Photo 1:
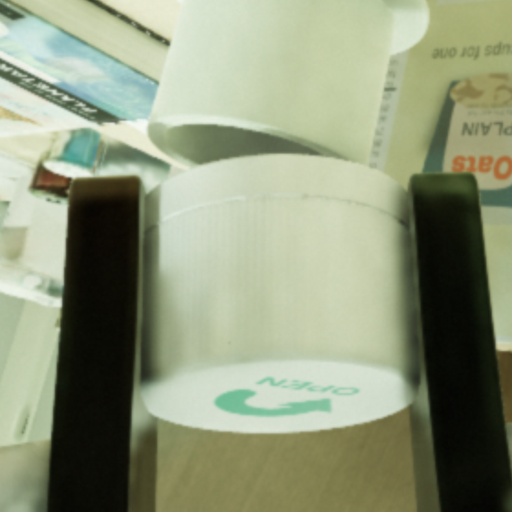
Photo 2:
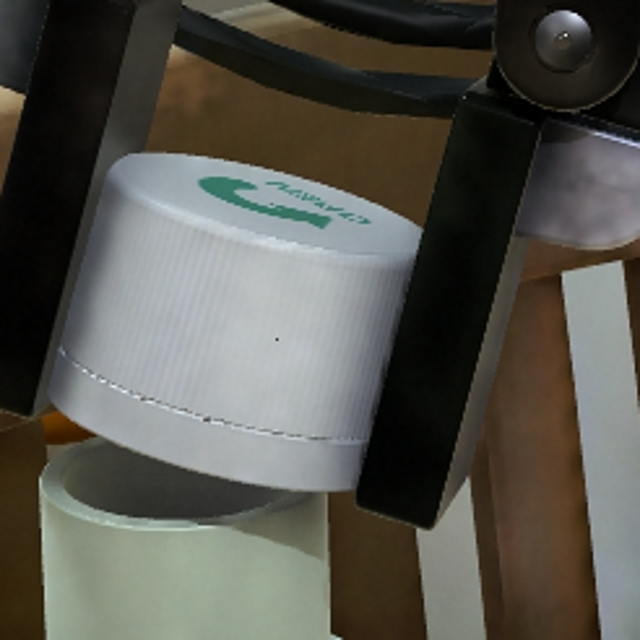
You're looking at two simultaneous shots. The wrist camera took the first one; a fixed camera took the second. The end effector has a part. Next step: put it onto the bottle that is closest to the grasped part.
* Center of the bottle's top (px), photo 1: [254, 160]
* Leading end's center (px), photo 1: [276, 214]
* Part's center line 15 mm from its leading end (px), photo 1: [279, 345]
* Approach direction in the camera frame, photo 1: [0.21, -0.90, 0.37]
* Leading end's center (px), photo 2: [215, 429]
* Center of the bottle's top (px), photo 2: [183, 472]
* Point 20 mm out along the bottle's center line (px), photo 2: [176, 256]
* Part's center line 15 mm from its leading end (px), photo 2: [258, 265]
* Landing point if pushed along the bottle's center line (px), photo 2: [217, 484]
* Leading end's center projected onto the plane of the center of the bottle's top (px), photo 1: [286, 171]
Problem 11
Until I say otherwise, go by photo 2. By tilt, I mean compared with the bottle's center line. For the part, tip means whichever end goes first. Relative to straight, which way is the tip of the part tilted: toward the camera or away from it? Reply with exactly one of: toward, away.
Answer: toward
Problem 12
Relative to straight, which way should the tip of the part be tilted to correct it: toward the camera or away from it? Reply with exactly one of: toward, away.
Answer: away
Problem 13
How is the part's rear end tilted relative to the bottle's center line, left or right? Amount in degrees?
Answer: Right, 16°
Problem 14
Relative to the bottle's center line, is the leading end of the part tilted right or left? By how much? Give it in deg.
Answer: Left, 16°
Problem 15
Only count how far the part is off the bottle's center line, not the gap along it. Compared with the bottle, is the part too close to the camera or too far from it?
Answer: Too close
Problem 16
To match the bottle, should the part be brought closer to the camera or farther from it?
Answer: Farther
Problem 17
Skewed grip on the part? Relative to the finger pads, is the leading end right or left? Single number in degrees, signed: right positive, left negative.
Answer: 0
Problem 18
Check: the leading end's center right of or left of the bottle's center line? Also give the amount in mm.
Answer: Right, 2.9 mm
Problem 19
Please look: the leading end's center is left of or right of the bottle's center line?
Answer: Right
